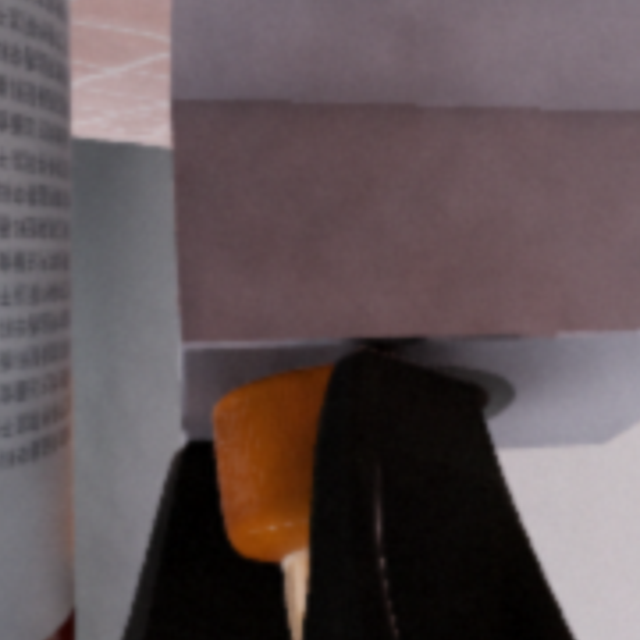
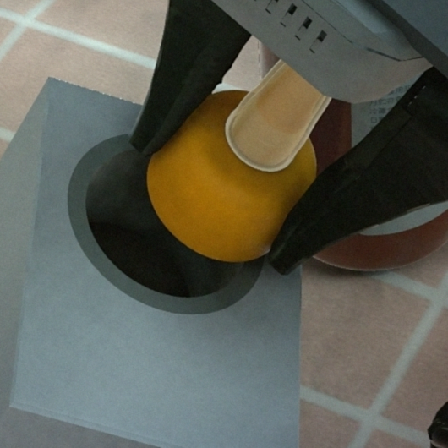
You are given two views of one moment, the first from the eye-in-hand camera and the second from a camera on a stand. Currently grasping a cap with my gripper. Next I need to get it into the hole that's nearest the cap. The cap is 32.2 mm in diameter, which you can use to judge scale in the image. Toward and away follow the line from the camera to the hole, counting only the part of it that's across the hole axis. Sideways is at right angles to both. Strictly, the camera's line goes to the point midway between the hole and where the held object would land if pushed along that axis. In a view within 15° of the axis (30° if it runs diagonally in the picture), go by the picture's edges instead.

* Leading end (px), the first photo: (325, 402)
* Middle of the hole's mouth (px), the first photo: (373, 413)
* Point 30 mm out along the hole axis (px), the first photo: (394, 607)
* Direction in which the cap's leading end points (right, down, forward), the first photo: [-0.13, -0.94, 0.31]
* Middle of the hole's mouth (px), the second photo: (167, 221)
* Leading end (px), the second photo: (215, 197)
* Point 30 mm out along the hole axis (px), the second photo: (226, 140)
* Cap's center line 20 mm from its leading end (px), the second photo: (256, 146)
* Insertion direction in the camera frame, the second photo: [-0.33, 0.57, 0.76]
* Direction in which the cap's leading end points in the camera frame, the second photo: [-0.35, 0.55, 0.76]
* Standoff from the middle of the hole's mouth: 1.0 mm
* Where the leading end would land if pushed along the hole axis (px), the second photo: (213, 199)
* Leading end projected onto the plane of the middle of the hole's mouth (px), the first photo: (324, 395)
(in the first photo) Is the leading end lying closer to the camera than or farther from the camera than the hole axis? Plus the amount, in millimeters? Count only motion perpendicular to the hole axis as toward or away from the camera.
11.7 mm closer
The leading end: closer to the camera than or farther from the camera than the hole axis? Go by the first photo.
Closer
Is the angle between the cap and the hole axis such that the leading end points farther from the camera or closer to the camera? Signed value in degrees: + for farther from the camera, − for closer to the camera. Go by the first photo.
1
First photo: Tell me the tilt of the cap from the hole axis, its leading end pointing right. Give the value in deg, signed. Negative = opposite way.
-1
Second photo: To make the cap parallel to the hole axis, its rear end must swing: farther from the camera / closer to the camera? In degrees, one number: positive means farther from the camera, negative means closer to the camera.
0
